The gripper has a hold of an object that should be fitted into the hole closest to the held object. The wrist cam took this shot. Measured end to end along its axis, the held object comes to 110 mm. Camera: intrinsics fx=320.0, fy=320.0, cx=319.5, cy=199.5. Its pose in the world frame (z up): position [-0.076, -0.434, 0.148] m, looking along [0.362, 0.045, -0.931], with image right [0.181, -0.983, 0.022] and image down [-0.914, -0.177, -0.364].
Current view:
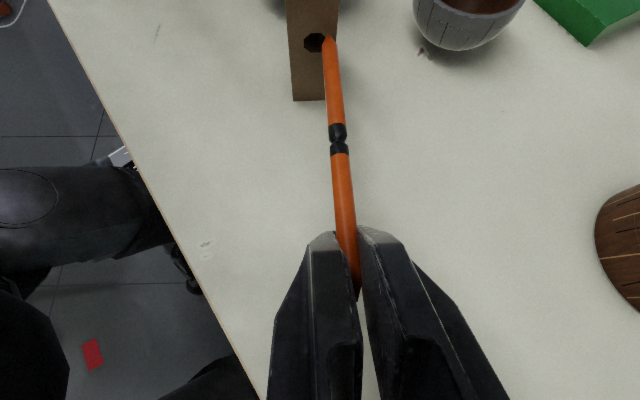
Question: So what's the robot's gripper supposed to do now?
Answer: Tilt the object's back end 4.0° farther from the camera, pivoting on its leading end. Move the object 5.9 mm left and 4.4 mm farther from the camera. Then slide it straight in.
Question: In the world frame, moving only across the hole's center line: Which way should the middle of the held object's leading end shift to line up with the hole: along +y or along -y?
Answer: +y
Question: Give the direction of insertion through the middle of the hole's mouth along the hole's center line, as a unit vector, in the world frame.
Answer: [0.97, 0.25, 0.00]
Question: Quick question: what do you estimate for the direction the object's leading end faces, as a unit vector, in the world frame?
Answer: [0.97, 0.23, -0.07]
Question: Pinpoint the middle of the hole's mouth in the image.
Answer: (315, 43)
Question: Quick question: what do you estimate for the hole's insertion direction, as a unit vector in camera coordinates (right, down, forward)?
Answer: [-0.07, -0.93, 0.36]
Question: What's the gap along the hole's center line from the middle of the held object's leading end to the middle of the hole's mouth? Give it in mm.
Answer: 2.8 mm
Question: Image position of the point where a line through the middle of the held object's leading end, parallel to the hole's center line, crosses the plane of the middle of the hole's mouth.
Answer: (328, 33)
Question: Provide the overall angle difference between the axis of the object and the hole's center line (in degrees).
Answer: 4.1
